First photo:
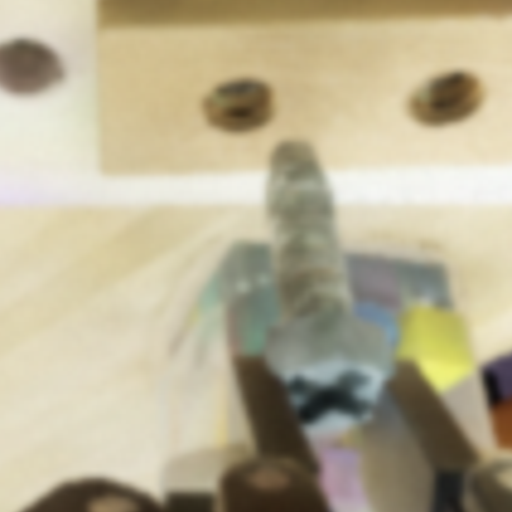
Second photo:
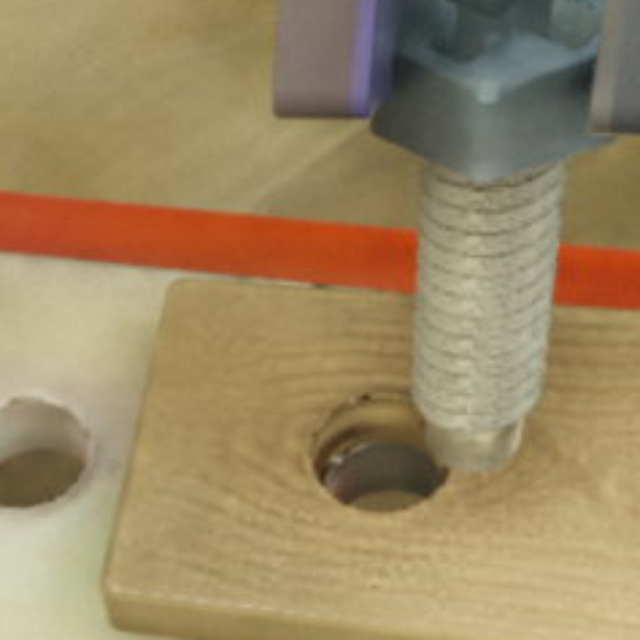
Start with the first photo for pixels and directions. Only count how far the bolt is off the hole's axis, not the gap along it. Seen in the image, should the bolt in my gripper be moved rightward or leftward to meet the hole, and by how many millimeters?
Leftward, 8 mm
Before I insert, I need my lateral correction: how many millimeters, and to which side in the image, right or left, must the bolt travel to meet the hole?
8 mm, left
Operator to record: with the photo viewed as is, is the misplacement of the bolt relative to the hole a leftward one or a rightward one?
Rightward
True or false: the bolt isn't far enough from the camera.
False
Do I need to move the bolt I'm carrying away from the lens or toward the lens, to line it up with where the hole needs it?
I need to move it toward the lens.
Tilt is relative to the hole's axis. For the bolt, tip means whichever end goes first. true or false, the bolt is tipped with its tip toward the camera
false
